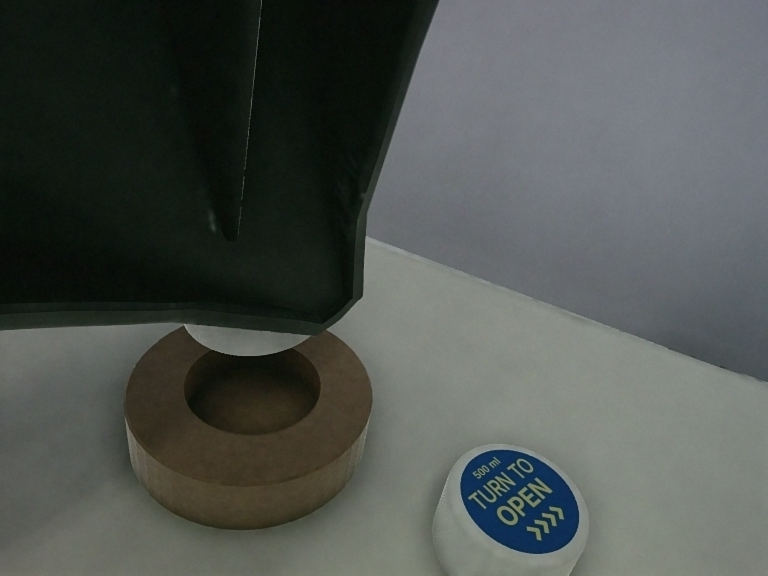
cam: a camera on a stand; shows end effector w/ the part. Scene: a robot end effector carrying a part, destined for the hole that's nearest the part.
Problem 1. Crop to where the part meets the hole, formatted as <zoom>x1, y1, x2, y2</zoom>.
<zoom>120, 200, 430, 510</zoom>
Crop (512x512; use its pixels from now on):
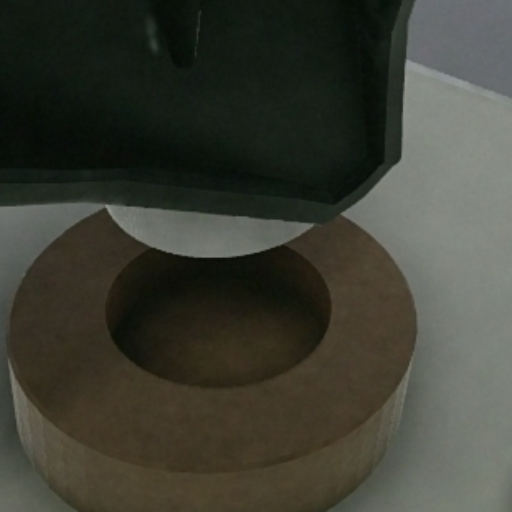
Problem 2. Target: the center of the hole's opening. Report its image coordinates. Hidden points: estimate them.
(221, 302)
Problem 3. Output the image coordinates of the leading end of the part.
(225, 173)
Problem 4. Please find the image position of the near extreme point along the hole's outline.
(218, 388)
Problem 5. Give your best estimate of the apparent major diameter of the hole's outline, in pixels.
226 px
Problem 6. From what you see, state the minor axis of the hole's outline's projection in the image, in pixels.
156 px
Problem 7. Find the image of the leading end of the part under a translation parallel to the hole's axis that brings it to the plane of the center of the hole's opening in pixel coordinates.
(219, 302)
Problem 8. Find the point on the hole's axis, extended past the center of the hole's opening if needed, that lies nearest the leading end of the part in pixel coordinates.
(226, 173)
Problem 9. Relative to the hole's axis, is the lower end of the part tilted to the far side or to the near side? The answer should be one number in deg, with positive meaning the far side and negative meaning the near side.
4.5
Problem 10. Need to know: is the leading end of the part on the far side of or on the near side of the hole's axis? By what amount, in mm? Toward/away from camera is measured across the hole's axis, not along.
0 mm
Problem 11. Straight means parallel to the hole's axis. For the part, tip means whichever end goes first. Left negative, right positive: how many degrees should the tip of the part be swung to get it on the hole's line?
-5.5°
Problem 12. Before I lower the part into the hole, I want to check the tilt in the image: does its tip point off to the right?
Yes
